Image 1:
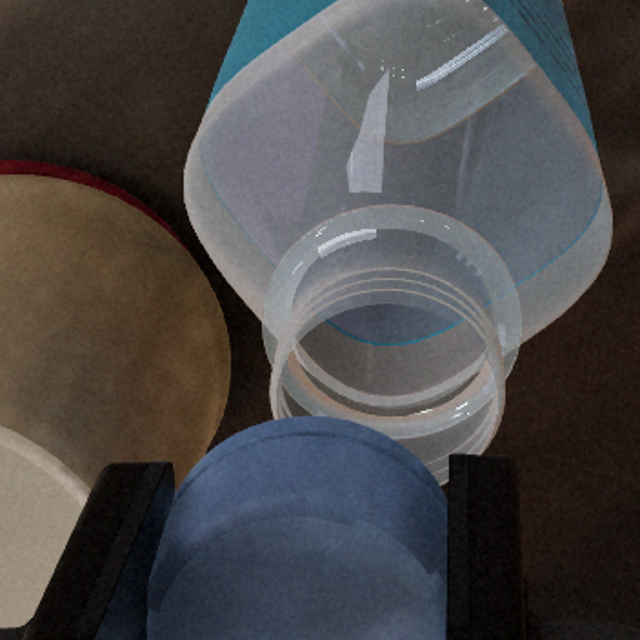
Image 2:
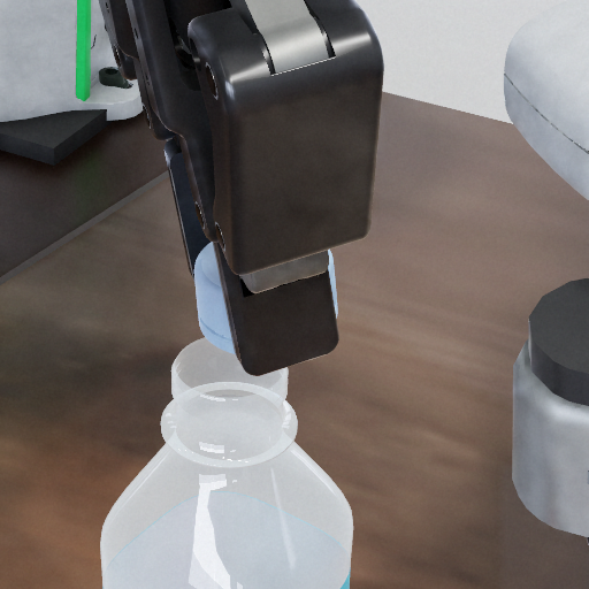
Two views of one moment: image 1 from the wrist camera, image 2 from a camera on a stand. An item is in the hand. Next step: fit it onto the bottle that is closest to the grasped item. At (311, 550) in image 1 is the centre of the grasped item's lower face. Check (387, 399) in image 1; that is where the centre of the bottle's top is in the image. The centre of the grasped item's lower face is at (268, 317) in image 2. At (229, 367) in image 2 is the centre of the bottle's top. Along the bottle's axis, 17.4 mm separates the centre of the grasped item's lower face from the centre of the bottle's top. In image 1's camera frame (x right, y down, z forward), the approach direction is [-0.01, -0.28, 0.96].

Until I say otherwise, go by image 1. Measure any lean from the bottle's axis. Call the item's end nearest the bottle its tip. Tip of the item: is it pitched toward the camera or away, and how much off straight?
Away, 5.8°
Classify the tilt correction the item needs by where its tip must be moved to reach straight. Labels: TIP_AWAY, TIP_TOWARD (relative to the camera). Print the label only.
TIP_TOWARD
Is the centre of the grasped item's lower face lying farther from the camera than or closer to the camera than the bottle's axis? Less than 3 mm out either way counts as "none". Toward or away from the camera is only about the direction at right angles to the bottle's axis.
farther
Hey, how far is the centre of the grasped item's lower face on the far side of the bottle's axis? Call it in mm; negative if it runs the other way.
7.3
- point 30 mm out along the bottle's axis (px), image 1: (376, 579)
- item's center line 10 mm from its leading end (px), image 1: (302, 609)
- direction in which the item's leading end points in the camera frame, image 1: [-0.02, -0.19, 0.98]
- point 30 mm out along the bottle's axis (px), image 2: (231, 256)
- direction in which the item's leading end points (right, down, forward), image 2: [0.07, 0.82, 0.57]
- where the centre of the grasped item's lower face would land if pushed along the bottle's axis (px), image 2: (266, 380)
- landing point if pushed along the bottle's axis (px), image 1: (324, 450)
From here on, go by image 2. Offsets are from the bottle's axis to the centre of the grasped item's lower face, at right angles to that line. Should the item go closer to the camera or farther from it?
Farther
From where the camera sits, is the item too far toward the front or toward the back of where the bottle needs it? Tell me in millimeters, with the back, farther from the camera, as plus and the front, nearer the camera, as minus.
-5.0 mm
